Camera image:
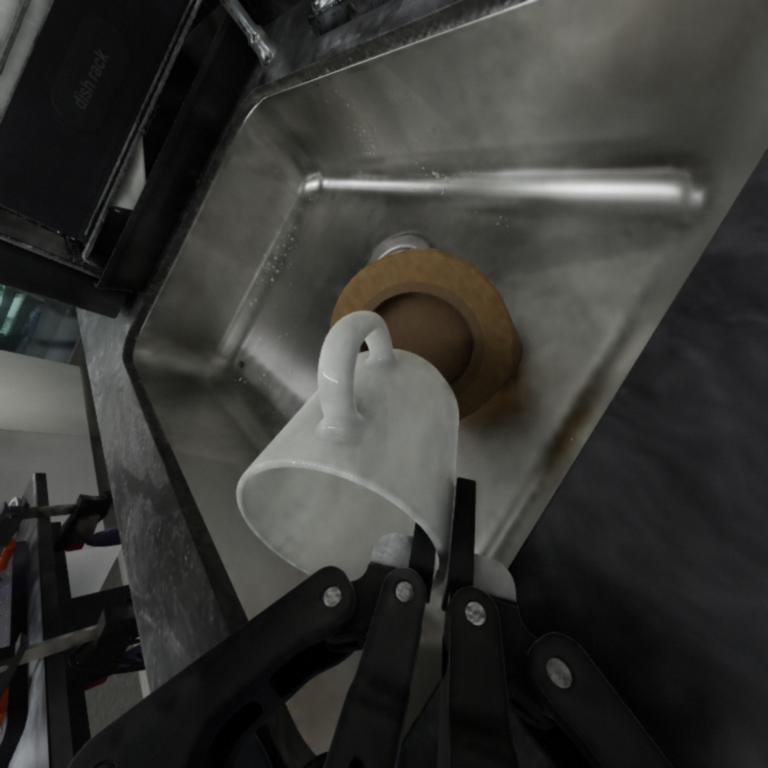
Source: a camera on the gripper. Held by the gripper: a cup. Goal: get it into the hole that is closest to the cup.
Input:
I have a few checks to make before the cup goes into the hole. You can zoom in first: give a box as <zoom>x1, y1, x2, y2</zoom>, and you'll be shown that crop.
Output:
<zoom>180, 210, 620, 650</zoom>
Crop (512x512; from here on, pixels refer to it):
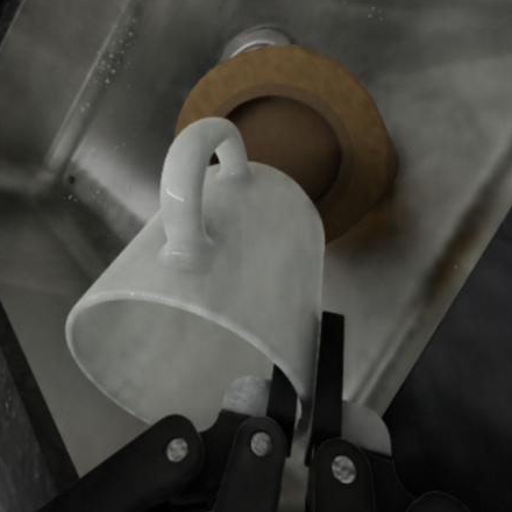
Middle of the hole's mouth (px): [272, 163]
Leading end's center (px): [251, 217]
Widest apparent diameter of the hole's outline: 133 px
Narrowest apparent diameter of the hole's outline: 124 px
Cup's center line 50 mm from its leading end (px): [220, 288]
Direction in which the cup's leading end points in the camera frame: [0.27, -0.54, 0.80]
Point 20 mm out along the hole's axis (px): [266, 177]
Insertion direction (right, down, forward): [0.25, -0.45, 0.86]
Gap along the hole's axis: 32.6 mm
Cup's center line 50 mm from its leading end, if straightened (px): [224, 279]
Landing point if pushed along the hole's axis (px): [262, 190]
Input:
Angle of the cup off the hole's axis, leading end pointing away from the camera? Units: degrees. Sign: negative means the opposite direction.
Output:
-6.3
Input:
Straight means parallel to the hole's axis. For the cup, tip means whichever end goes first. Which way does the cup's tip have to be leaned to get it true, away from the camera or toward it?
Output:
Away
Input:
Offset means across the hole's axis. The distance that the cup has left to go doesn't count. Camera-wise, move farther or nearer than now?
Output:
Nearer
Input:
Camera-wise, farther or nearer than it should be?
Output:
Farther
